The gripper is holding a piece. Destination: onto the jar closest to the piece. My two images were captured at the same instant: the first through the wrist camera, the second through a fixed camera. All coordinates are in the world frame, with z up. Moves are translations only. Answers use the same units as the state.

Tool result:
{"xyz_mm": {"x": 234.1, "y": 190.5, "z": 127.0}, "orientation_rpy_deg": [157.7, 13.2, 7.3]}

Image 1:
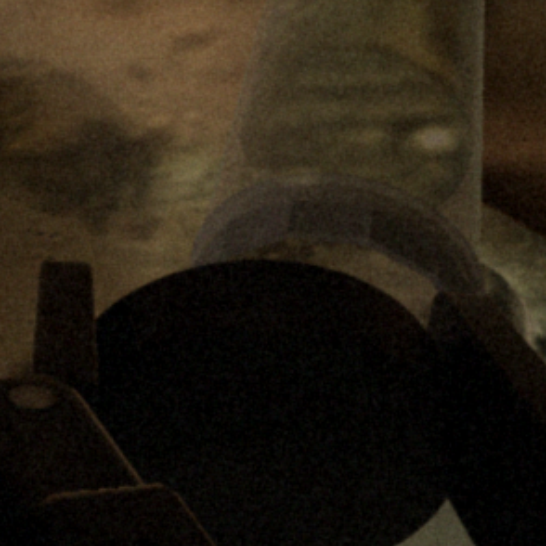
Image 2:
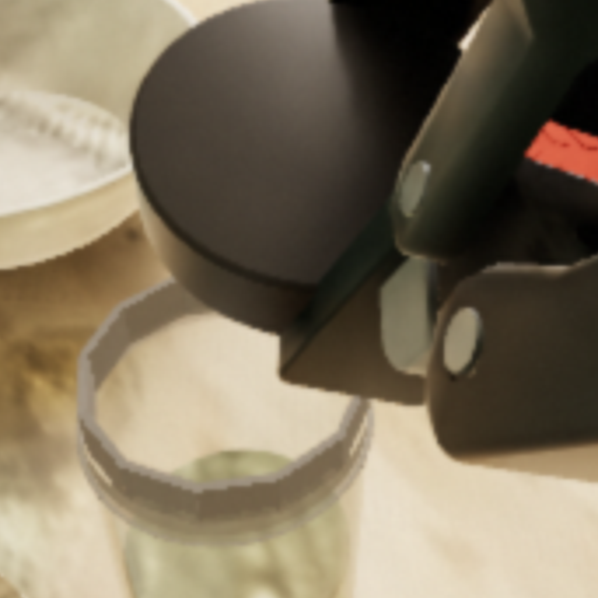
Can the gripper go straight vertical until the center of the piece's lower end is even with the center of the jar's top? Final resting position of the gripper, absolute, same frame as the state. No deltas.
{"x": 234.1, "y": 190.5, "z": 99.2}
